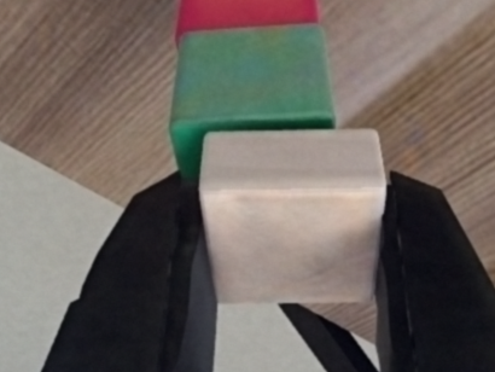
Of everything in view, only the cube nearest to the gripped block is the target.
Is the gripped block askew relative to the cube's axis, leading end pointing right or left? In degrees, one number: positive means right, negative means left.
1
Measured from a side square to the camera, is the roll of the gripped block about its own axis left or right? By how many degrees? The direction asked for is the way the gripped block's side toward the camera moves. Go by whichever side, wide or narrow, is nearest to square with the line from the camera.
0°
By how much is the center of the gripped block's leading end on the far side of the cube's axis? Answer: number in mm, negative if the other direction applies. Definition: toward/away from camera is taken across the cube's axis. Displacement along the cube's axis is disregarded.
-0.5
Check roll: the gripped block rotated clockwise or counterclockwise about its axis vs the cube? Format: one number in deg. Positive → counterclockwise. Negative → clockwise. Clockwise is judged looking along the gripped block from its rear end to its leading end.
-2
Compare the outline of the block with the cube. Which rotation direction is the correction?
Counterclockwise
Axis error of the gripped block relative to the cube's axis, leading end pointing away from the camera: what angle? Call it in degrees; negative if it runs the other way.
0
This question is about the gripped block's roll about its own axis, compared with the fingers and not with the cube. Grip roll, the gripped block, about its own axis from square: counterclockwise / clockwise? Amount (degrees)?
clockwise, 1°
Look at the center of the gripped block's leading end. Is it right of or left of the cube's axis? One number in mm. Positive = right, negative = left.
6.3
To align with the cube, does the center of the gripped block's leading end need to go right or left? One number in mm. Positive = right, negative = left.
-6.3
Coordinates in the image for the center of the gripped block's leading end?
[291, 189]
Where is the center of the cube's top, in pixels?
[257, 180]
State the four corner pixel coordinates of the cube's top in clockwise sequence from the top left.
[165, 123], [336, 113], [337, 229], [191, 236]
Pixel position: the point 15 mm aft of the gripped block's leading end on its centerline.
[292, 252]
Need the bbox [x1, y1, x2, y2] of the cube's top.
[165, 113, 337, 236]
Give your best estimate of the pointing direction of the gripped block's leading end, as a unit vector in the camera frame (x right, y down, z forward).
[0.01, -0.71, 0.71]
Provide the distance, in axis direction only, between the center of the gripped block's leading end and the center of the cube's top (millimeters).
2.9 mm
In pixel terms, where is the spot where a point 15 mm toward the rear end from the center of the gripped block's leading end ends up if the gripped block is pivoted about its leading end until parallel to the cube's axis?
[293, 252]
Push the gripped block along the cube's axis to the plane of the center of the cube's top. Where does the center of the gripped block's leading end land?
[291, 178]
